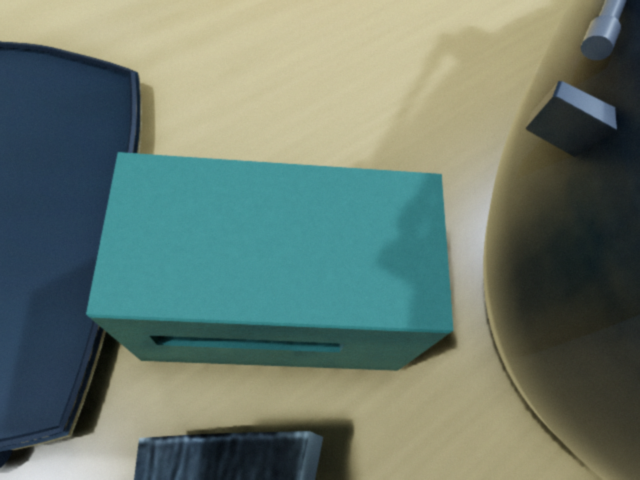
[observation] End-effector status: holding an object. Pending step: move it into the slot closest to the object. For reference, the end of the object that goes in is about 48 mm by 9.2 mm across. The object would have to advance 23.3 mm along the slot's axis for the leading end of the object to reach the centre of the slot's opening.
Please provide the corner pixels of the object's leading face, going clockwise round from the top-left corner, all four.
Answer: (139, 435), (309, 430), (323, 436), (160, 441)
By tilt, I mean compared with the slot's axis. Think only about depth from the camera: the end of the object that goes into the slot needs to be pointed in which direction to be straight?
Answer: Toward the camera
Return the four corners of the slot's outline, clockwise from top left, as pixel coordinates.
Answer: (148, 335), (345, 343), (339, 352), (157, 345)
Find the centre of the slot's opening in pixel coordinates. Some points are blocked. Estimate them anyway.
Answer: (249, 344)
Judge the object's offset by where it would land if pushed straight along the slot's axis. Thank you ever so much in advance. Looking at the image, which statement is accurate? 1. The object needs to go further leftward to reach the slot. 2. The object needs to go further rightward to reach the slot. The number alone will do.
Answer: 2
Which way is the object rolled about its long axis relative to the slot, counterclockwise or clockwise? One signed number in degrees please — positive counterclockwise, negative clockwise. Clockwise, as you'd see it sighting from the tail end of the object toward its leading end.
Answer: +27
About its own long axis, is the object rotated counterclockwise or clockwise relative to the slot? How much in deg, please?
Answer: Counterclockwise, 27°
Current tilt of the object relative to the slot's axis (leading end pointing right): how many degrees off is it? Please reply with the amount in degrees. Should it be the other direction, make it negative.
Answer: +1
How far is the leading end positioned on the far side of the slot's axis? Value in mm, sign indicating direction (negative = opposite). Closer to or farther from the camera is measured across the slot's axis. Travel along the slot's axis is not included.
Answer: +1.1
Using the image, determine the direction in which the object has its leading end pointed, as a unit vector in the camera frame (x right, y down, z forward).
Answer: [0.03, -0.88, 0.48]
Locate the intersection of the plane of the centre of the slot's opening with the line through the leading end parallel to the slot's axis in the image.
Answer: (236, 344)
